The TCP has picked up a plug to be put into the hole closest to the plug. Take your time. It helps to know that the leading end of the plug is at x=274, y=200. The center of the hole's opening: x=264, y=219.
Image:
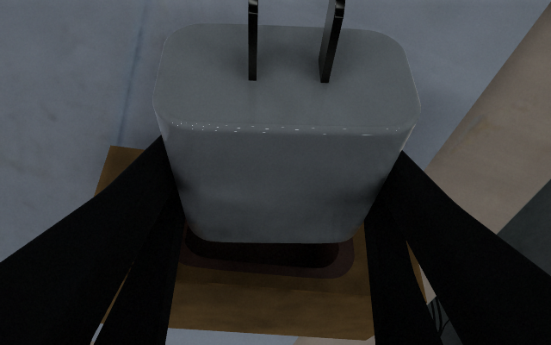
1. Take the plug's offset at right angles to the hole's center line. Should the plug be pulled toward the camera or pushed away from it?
pushed

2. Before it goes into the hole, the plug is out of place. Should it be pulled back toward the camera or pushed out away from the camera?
Pushed out

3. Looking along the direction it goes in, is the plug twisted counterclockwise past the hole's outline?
Yes.

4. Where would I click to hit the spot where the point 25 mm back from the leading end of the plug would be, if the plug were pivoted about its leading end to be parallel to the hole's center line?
x=295, y=145

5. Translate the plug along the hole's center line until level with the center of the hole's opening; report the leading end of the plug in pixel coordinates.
x=263, y=228

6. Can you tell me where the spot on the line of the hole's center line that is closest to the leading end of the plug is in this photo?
x=275, y=191

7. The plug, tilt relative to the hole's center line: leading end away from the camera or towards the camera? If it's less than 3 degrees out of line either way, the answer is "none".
away

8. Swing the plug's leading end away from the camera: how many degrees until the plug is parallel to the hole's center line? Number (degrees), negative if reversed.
-5

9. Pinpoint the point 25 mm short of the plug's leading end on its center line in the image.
x=279, y=147

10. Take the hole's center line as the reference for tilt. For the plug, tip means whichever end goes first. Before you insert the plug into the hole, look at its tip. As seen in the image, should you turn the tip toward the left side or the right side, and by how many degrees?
The left side, 8 degrees

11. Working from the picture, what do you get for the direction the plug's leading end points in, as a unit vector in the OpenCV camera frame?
[-0.06, 0.55, 0.83]

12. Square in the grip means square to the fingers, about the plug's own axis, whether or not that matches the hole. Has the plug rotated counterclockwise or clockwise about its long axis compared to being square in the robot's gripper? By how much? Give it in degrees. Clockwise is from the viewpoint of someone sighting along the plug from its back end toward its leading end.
2 degrees counterclockwise

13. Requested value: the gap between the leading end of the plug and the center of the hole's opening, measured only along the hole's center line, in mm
17.3

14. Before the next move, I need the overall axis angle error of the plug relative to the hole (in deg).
9
